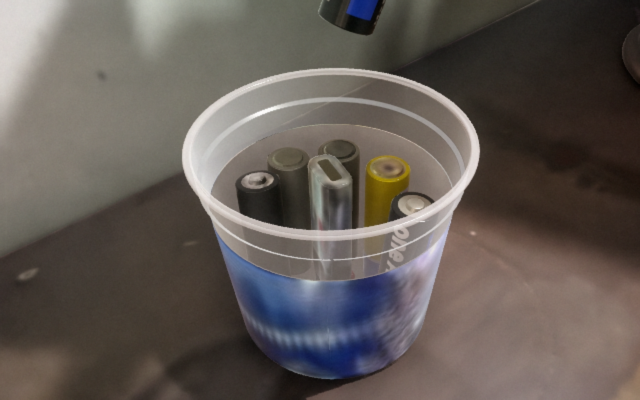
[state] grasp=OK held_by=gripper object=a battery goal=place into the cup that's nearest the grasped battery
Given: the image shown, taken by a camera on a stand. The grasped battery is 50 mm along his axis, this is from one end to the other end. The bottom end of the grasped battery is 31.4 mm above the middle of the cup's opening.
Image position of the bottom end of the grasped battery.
(344, 25)

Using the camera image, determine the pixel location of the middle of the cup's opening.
(329, 135)

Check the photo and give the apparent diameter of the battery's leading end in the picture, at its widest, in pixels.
58 px

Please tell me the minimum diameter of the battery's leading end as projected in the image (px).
12 px

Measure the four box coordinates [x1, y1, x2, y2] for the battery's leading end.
[317, 13, 371, 37]

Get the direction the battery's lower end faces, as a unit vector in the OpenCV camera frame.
[-0.34, 0.81, 0.48]

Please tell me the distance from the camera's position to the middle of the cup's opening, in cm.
15.2 cm

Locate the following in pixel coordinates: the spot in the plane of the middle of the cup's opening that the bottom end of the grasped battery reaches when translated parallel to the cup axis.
(344, 133)

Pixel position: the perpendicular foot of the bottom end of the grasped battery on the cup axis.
(326, 26)

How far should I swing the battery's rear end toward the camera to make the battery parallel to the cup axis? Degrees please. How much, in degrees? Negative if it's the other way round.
9.8

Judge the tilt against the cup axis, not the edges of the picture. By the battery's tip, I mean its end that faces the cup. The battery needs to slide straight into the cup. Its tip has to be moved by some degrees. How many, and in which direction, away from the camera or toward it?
9.8 degrees, away from the camera.

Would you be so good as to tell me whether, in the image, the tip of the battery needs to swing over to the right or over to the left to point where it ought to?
It needs to swing 21.3° over to the right.

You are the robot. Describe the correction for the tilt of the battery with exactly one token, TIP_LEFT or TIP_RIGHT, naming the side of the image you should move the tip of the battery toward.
TIP_RIGHT

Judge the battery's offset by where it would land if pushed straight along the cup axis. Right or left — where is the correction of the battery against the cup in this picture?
Left

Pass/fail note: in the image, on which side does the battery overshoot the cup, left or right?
Right
